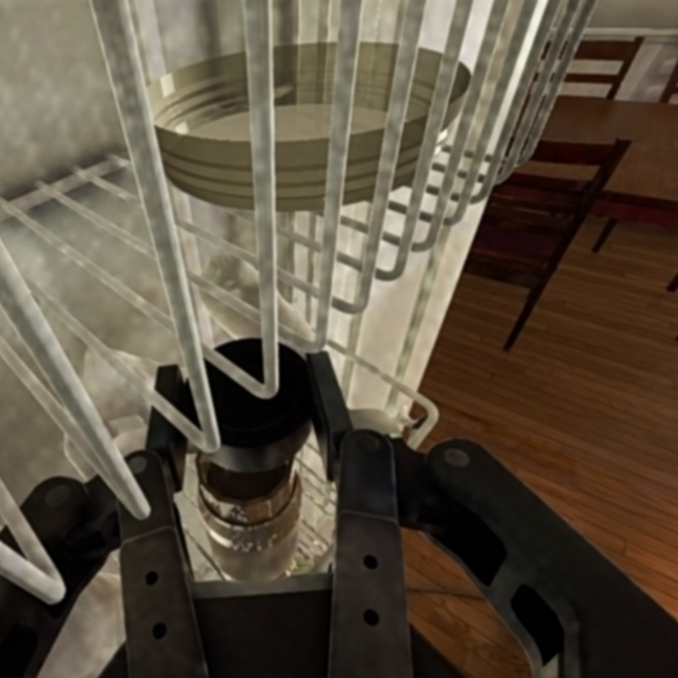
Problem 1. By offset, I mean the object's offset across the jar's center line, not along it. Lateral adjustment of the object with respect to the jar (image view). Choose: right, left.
Left
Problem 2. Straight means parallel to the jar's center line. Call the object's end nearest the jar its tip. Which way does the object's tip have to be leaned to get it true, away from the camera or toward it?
Toward
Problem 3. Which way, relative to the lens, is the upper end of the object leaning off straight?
Toward the lens
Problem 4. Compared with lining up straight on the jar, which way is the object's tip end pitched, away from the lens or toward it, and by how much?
Away from the lens, 4°
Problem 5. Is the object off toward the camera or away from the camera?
away from the camera
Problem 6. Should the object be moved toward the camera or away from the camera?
toward the camera
